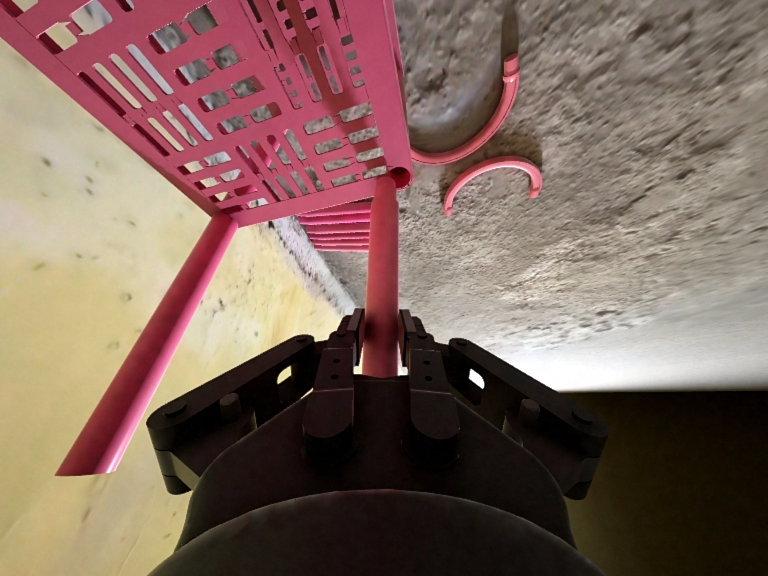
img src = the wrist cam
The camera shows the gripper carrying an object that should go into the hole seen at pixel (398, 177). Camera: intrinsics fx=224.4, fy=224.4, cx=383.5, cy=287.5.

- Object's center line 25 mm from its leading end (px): x=385, y=206
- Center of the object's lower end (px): x=385, y=184

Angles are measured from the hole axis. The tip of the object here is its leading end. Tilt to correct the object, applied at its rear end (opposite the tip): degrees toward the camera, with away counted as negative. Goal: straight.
11°

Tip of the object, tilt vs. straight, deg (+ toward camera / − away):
11°

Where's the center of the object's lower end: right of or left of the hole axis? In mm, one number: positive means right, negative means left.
-12.3
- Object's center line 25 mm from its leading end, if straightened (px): x=385, y=201
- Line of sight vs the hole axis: 32°
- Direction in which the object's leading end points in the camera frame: [0.03, -0.94, 0.35]

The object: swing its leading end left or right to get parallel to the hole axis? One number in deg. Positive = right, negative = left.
-1

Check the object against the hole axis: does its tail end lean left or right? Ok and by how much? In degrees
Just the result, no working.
1° left

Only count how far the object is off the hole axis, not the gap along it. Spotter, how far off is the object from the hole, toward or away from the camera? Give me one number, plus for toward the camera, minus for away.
-2.8 mm

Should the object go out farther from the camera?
No
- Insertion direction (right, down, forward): [0.02, -0.85, 0.53]
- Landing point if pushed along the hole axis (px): x=385, y=181
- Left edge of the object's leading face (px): x=375, y=184
